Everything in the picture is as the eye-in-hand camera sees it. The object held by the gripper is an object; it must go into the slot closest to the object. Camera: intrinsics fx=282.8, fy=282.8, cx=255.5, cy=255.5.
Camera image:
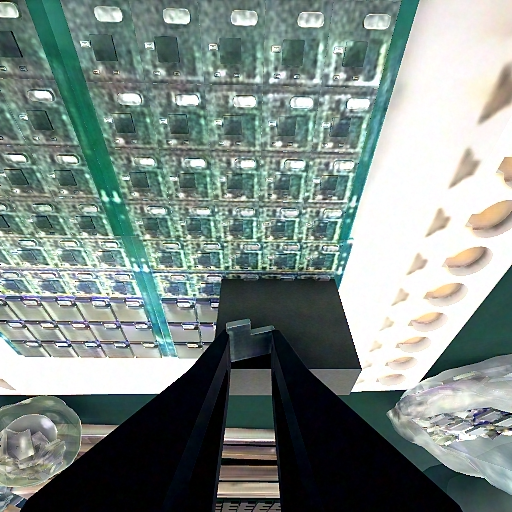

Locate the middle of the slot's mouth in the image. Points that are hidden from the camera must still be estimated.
(259, 355)
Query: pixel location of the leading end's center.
(251, 355)
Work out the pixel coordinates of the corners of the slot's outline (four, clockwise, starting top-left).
(233, 348), (285, 348), (287, 362), (232, 362)
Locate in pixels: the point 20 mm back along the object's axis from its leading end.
(251, 320)
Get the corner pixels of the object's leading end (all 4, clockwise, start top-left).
(228, 358), (271, 348), (273, 353), (229, 363)
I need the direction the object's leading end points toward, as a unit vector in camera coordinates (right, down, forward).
[-0.01, 0.84, 0.55]
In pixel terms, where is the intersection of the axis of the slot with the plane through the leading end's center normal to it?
(260, 350)
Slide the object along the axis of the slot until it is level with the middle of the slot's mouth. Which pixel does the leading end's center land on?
(251, 360)
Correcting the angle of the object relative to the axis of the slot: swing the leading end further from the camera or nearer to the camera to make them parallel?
Further
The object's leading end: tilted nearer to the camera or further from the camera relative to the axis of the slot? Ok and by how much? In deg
Nearer, 7.6°
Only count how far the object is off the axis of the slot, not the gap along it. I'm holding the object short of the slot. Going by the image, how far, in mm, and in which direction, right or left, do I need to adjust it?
3.7 mm, right
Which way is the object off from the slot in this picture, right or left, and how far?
Left, 3.7 mm
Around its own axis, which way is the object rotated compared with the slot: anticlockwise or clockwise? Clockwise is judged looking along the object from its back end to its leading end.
Anticlockwise
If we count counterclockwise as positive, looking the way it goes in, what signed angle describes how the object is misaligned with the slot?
14.7°
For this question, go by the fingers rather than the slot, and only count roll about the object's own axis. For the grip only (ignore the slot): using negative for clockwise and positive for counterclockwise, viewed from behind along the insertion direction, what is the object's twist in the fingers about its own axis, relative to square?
15.4°
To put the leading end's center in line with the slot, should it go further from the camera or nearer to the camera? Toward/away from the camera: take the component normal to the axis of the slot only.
Further
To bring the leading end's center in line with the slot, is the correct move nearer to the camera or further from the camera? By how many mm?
Further, 2.5 mm
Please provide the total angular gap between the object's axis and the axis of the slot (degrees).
7.6°
